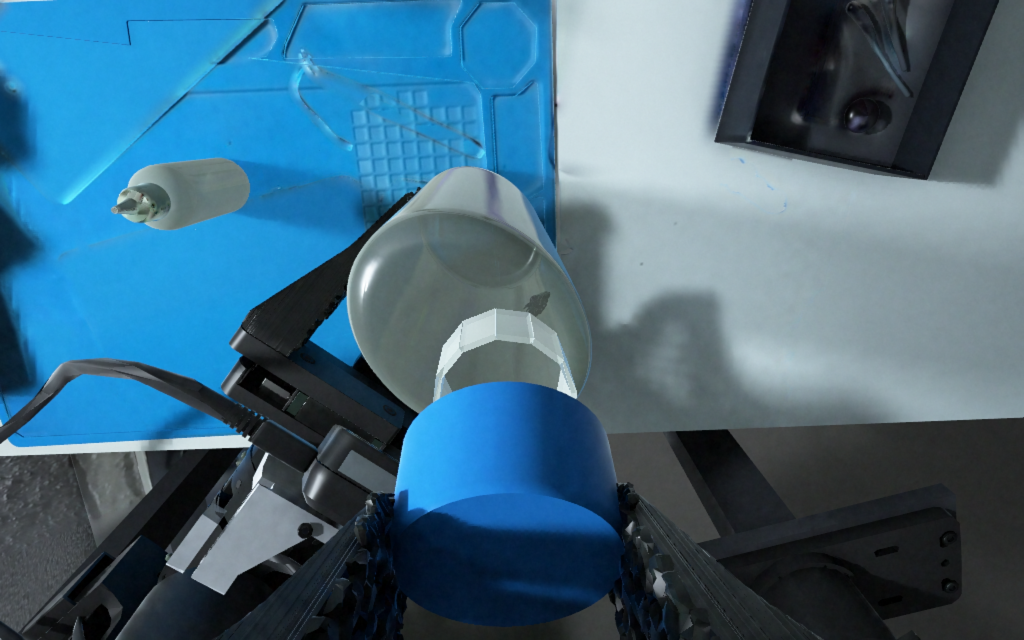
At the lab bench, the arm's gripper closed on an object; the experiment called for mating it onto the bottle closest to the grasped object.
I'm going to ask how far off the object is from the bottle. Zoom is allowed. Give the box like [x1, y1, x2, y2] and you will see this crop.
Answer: [250, 230, 660, 640]
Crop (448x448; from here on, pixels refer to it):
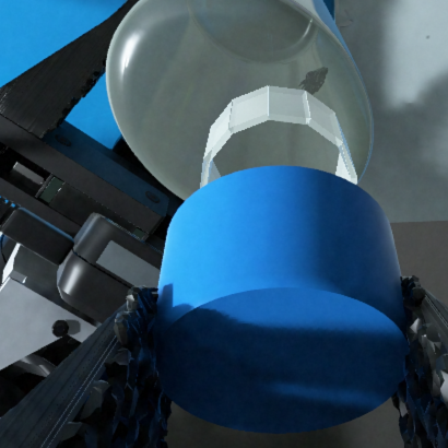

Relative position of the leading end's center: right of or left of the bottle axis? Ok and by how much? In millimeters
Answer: 0.2 mm left

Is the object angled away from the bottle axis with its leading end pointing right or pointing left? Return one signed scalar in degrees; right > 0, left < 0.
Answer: 1

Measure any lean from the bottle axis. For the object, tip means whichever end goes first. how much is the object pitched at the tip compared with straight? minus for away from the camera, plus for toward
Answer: +17°

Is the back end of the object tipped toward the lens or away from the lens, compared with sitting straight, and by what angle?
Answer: Away from the lens, 17°

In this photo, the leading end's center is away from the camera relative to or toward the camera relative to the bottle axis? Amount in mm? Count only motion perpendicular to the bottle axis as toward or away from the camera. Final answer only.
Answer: 0.3 mm toward

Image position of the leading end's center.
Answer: (280, 250)

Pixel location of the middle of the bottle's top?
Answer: (278, 187)

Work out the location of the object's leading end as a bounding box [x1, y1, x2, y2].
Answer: [166, 166, 392, 318]

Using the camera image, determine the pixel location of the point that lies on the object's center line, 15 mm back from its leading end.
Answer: (281, 328)

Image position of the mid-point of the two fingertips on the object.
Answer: (280, 317)

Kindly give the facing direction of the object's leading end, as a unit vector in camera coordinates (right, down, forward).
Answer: [-0.02, -0.58, 0.81]

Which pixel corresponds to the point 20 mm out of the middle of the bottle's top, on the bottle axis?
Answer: (280, 240)

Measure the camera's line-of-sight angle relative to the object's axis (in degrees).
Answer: 49

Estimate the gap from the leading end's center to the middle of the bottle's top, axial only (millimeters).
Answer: 23.6

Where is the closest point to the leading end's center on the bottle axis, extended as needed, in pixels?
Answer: (280, 252)

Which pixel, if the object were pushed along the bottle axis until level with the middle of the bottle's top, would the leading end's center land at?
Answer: (277, 186)
